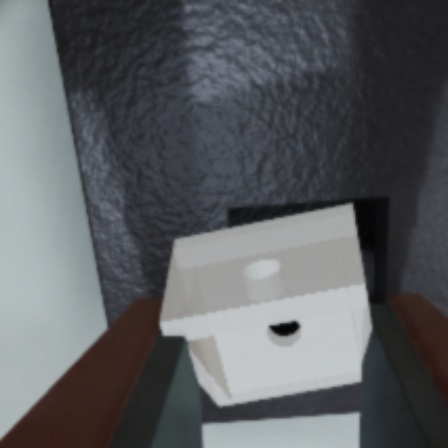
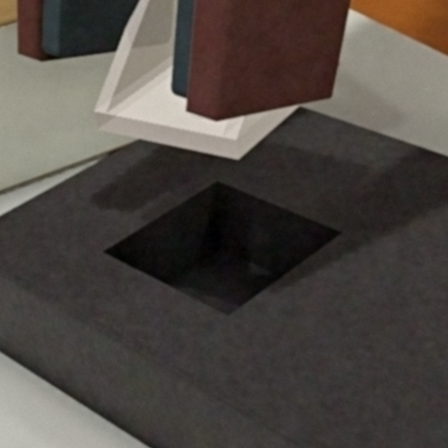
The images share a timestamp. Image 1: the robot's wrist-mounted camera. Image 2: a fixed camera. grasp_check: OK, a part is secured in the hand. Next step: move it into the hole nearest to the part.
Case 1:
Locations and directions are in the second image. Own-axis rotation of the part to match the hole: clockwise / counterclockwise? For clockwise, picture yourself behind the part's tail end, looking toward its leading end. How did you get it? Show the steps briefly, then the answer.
Across its leading end, its midline runs from (147, 92) to (285, 118)
Matched to the hole, that would run from (155, 87) to (277, 123)
So it's rolled about 9° counterclockwise
Answer: Clockwise

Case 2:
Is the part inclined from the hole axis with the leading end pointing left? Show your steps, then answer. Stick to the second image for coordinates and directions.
Leading end at (213, 104)
10 mm back along its center line: (204, 32)
If it were straight, that would be at (210, 32)
The difference has a component of 5.3 px left
At about 8.15 px/mm, that's 5.3 / 8.15 = 0.7 mm
Its tail end leans asin(0.7 / 10) = 4° that way, so its leading end points right
Answer: No

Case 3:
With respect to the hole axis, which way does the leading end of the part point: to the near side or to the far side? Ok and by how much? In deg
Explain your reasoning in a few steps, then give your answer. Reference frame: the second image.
If it were straight, the part would be seen about 63° from end-on
It's seen about 64° from end-on
Its tail end leans 64 - 63 = 1° to the far side, so its leading end points to the near side
Answer: 1 deg to the near side

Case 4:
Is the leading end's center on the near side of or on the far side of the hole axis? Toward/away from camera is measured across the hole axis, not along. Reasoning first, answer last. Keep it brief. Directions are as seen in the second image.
The second image: leading end at (213, 104), hole at (222, 242)
The first image: leading end at (281, 306), hole at (309, 283)
Let g be the gap along the axis, d the offset away from the second image's camera, and s the offset to the right in the second image
s ≈ -0.3 mm
In the second image it looks 17.6 mm out along the axis: 0.83 g + 0.56 d = 17.6
In the first image it looks 2.0 mm out along the axis: 0.42 g - 0.76 d - 0.5 s = 2.0
Solving: g = 16.6 mm, d = 6.8 mm
Answer: Far side
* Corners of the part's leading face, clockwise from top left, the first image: (174, 239), (352, 203), (377, 367), (220, 395)
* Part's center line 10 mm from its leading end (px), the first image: (281, 349)
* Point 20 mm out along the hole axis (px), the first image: (323, 352)
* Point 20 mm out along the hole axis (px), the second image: (216, 105)
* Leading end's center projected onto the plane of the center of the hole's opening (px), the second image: (218, 214)
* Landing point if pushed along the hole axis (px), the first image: (273, 252)

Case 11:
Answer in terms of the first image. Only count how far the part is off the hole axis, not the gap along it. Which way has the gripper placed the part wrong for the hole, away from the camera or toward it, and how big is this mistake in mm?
Toward the camera, 5.4 mm.

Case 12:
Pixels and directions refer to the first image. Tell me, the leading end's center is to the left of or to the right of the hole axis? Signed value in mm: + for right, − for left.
-4.2

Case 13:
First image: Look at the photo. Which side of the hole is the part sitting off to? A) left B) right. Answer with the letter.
A
